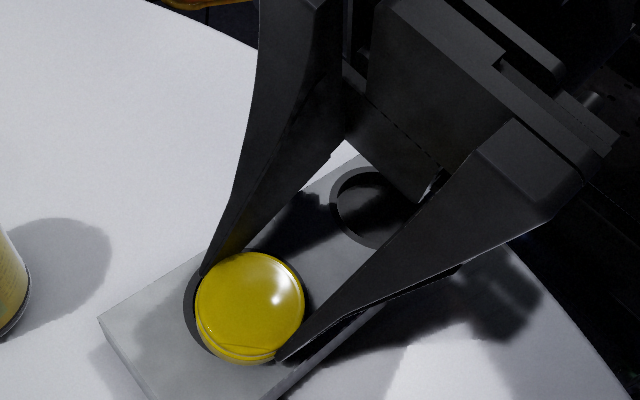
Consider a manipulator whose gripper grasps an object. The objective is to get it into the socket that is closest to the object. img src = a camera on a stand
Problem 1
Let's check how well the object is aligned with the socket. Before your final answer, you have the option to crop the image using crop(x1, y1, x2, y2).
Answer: crop(100, 150, 350, 400)
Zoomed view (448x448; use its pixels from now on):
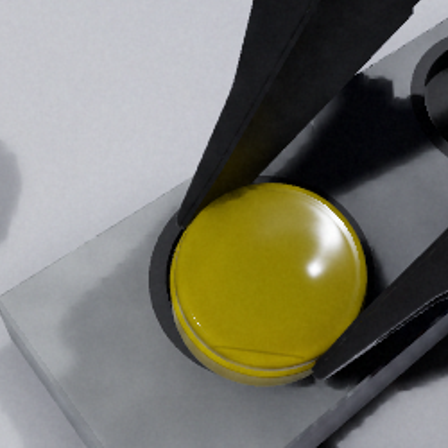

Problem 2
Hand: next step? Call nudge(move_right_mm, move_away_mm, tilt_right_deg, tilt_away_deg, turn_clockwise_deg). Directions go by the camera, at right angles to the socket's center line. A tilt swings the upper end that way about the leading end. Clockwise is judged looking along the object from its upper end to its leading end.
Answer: nudge(-0.9, 6.8, -4, 7, 0)
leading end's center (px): (265, 292)
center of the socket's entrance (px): (264, 271)
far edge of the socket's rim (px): (272, 189)
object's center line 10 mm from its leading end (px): (270, 277)
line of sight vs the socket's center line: 26°
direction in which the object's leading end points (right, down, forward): [-0.22, 0.49, 0.85]
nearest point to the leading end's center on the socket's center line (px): (264, 263)
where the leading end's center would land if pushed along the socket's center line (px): (265, 300)
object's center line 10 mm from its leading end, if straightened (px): (268, 271)
